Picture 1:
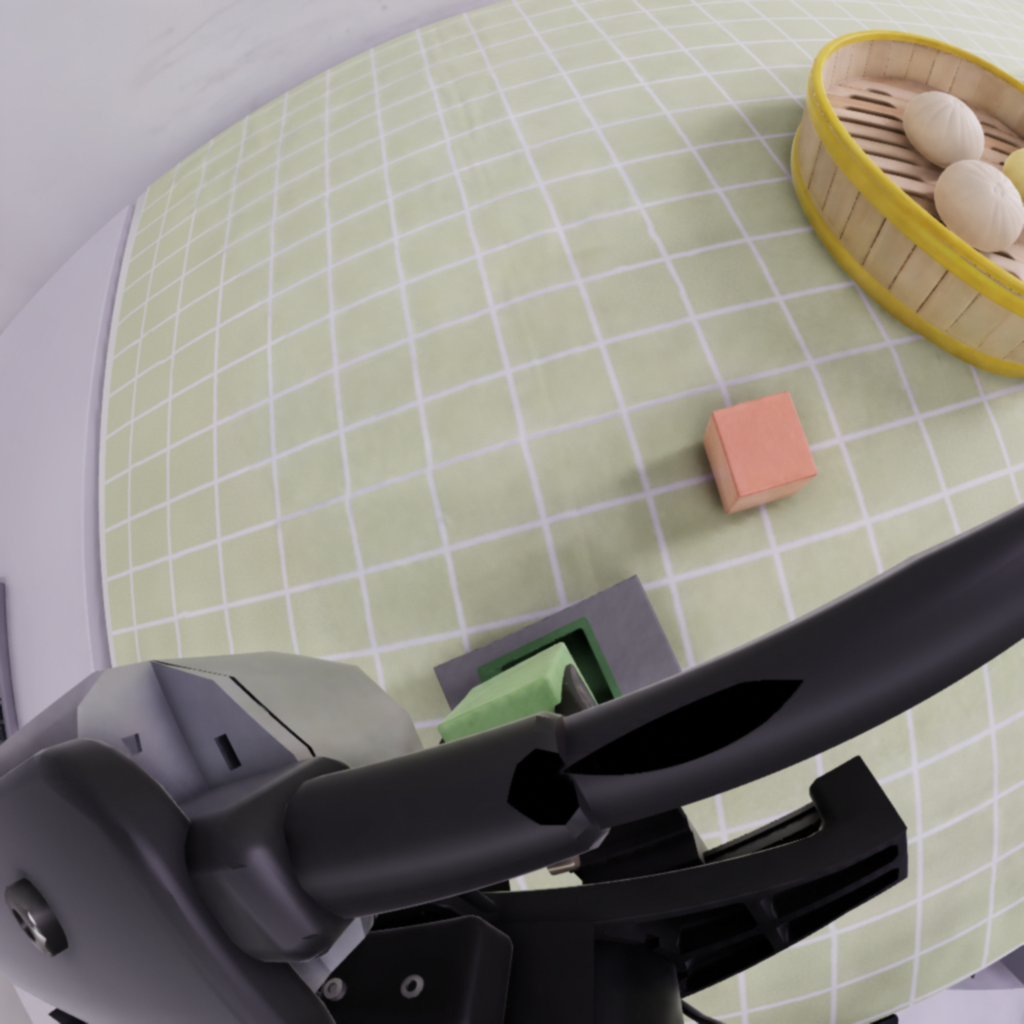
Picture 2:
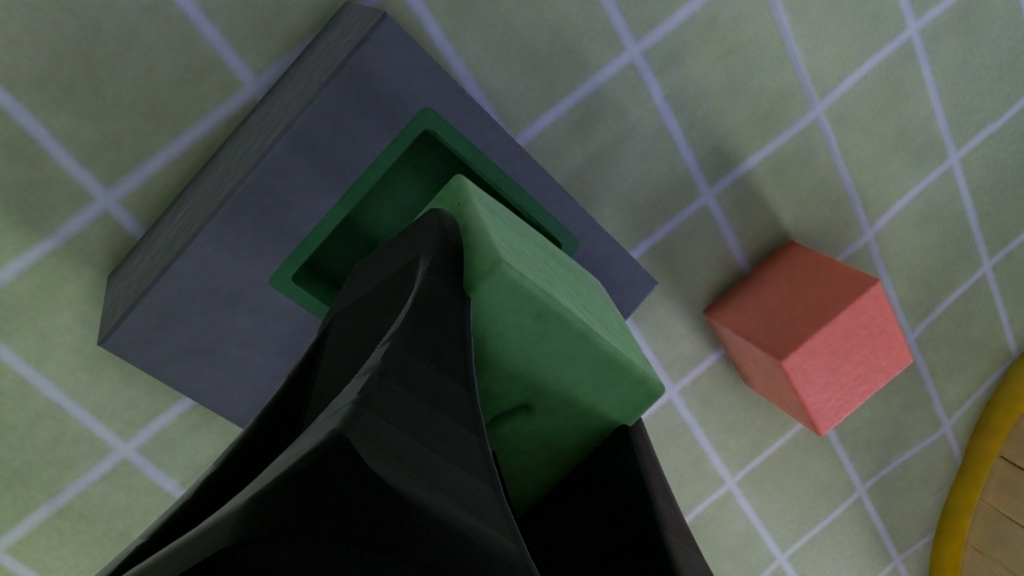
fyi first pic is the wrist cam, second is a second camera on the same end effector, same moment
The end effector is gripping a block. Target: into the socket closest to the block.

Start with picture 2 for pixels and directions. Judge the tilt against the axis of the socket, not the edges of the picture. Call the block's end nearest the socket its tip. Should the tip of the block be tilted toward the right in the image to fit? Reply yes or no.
no
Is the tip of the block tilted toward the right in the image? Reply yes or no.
yes
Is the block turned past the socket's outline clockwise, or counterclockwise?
counterclockwise
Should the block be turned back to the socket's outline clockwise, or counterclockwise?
clockwise
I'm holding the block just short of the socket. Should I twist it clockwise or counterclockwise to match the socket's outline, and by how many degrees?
Clockwise, 2.8 degrees.
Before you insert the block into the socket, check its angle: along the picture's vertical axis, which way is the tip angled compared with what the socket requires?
Up
